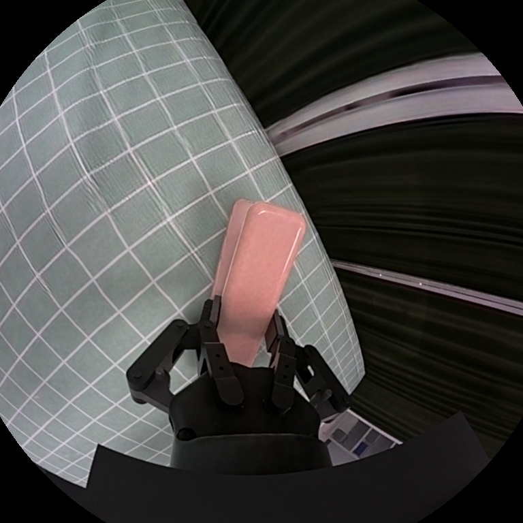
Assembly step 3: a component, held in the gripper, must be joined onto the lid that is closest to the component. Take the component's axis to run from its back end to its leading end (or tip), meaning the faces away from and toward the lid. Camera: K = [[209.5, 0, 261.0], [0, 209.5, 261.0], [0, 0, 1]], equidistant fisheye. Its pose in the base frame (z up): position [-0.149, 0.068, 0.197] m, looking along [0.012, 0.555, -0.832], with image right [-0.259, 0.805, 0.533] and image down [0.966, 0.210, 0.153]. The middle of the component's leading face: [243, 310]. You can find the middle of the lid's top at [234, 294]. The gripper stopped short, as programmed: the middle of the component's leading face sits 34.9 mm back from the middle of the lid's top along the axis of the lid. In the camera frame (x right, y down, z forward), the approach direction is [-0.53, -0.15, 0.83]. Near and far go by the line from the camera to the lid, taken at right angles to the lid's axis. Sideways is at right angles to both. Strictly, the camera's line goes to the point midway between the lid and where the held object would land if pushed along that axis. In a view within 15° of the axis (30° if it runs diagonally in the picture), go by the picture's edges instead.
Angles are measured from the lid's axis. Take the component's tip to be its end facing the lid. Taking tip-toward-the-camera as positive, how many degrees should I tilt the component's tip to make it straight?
14 degrees
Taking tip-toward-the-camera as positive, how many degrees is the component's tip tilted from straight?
-14 degrees
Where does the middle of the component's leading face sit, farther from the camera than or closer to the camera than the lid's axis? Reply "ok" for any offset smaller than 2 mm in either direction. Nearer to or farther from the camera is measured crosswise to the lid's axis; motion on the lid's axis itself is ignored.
closer
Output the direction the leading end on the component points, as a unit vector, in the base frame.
[-0.26, 0.36, -0.90]
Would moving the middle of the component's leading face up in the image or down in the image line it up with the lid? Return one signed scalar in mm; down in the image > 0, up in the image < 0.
-8
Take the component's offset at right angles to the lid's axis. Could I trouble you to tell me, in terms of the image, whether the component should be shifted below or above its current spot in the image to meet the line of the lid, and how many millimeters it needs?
Above, 8 mm
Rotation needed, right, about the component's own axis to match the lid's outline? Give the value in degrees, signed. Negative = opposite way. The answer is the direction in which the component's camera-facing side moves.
1
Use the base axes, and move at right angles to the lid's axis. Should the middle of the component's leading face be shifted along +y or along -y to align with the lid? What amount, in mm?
+y, 6 mm
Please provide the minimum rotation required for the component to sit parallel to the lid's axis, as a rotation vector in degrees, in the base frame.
[-22, -15, 0]
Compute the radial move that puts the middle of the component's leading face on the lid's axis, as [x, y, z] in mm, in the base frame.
[-6.2, 6.4, 0.0]
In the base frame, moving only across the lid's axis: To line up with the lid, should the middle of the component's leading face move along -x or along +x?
-x
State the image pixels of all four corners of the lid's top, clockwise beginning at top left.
[236, 195], [274, 210], [236, 369], [198, 371]
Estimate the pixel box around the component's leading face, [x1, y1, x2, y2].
[204, 202, 297, 378]
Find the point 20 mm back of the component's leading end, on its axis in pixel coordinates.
[244, 322]
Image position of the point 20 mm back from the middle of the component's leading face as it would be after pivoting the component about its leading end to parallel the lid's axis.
[254, 318]
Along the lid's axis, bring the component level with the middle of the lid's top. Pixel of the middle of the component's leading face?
[227, 298]
